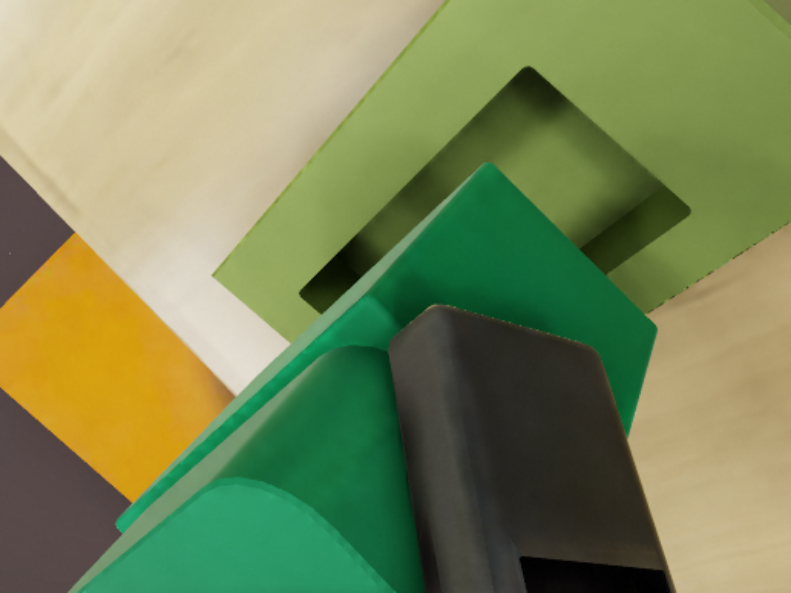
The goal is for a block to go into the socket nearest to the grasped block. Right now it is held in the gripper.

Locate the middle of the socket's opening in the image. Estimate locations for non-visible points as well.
(468, 258)

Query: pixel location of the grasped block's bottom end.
(423, 358)

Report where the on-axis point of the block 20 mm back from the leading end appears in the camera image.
(368, 437)

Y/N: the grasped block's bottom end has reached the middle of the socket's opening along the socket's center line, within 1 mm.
No

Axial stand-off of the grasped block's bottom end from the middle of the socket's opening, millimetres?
25.4 mm

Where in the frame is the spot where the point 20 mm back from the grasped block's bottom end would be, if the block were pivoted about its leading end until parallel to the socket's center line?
(384, 451)

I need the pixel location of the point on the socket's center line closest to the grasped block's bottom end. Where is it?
(431, 346)

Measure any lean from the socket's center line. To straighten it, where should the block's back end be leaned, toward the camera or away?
It should be leaned away from the camera.

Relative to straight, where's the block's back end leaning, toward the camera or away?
It's leaning toward the camera.

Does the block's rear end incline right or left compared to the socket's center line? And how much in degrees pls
7° left

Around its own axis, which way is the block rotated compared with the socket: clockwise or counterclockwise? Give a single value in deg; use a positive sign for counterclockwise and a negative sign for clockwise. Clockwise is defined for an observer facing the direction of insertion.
0

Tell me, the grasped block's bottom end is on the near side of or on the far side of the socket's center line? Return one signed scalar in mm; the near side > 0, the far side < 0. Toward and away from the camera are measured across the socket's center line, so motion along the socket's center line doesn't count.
-2.9

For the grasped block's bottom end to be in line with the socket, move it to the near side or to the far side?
Near side
